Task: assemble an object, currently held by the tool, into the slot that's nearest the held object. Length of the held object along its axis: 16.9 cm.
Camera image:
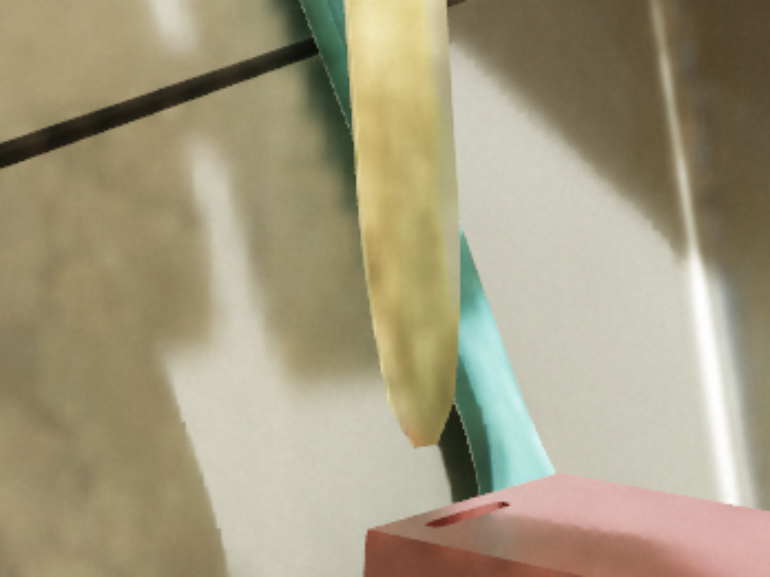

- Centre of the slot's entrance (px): [469, 514]
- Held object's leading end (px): [425, 446]
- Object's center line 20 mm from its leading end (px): [414, 250]
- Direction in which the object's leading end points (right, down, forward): [0.05, 1.00, 0.05]
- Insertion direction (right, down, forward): [-0.07, 0.98, 0.18]
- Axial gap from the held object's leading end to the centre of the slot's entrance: 8.1 mm
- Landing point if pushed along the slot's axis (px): [420, 523]
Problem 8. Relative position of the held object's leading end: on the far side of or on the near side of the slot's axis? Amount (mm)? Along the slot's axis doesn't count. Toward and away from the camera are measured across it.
5.6 mm to the near side
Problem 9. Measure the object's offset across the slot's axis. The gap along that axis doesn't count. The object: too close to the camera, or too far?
Too close
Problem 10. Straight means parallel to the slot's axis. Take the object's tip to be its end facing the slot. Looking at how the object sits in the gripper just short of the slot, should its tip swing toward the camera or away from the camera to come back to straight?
Its tip should swing 8° away from the camera.
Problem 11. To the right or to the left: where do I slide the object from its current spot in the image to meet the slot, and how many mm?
To the right, 5.0 mm
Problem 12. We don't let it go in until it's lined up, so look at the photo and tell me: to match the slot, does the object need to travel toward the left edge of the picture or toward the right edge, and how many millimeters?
Toward the right edge, 5.0 mm
